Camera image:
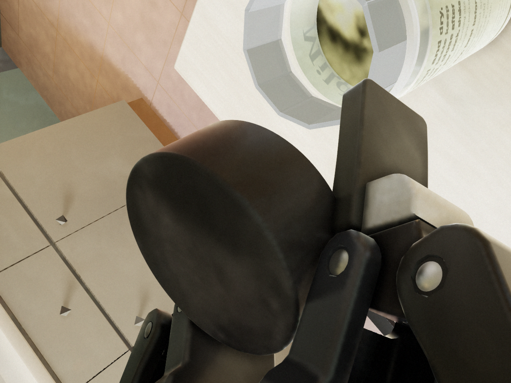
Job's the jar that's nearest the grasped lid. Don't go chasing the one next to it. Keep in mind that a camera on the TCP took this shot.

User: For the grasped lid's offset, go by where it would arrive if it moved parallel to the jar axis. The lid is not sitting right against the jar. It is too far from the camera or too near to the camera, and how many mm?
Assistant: Too far from the camera, by 8 mm.

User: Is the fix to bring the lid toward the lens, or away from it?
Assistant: Toward the lens, 8 mm.

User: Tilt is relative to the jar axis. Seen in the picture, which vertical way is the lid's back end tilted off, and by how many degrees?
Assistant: Down, 1.8°

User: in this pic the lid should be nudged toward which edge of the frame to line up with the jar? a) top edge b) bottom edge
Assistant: a

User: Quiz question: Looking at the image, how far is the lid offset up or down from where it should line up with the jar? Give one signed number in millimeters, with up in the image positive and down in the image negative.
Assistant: -31 mm

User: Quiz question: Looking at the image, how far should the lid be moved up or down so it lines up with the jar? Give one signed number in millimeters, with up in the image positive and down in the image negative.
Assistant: +31 mm
